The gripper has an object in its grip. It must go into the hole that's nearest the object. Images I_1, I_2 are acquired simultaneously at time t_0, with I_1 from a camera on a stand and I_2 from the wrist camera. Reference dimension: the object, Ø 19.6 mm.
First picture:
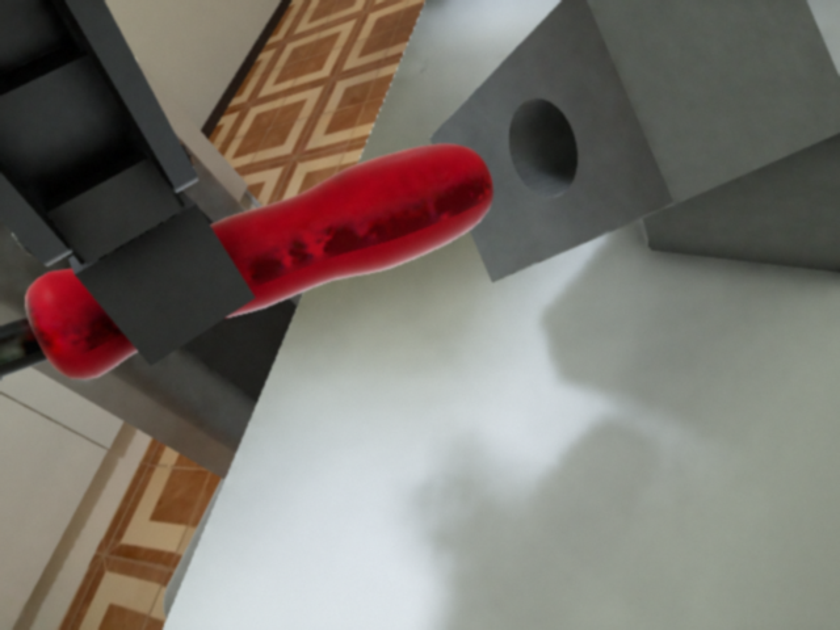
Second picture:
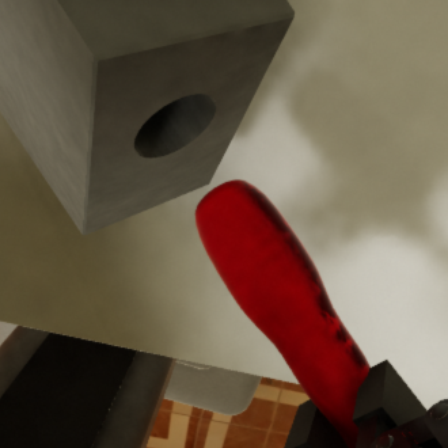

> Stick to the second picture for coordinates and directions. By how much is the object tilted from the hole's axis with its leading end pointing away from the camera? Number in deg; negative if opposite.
-1
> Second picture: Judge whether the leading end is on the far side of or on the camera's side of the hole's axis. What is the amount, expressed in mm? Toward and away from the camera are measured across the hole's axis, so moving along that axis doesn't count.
Far side, 2.7 mm
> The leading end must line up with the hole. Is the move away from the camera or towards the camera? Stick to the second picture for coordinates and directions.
Towards
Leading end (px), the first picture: [479, 178]
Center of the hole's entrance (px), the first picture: [541, 149]
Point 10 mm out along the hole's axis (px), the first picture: [503, 162]
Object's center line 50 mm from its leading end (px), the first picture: [240, 264]
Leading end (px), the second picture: [216, 191]
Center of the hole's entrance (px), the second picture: [176, 127]
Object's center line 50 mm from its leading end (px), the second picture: [337, 376]
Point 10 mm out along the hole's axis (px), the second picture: [201, 166]
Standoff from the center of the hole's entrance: 15.2 mm
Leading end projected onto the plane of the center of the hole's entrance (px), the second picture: [178, 133]
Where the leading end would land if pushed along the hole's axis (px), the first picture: [536, 159]
